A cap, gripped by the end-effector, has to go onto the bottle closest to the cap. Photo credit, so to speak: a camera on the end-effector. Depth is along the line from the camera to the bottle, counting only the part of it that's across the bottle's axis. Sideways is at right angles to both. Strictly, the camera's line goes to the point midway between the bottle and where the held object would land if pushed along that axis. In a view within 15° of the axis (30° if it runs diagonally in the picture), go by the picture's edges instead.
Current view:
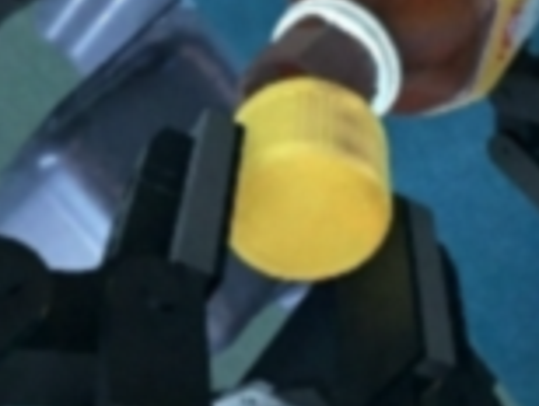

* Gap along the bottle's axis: 12.2 mm
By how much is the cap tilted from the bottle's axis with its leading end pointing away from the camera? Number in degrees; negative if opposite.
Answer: 16
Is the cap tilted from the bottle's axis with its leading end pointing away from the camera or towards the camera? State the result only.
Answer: Away
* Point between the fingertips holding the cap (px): [293, 219]
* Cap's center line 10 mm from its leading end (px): [302, 183]
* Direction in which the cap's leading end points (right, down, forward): [0.07, -0.63, 0.78]
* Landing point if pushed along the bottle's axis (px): [333, 115]
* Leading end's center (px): [303, 148]
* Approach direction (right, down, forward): [0.51, -0.56, 0.65]
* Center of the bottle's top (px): [289, 108]
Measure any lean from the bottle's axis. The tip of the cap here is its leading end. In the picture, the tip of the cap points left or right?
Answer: left
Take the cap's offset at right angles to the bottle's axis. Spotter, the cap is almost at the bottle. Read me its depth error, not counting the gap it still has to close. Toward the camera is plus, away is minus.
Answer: +6.6 mm
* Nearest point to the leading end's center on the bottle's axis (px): [257, 140]
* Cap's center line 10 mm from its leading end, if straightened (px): [276, 179]
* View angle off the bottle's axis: 43°
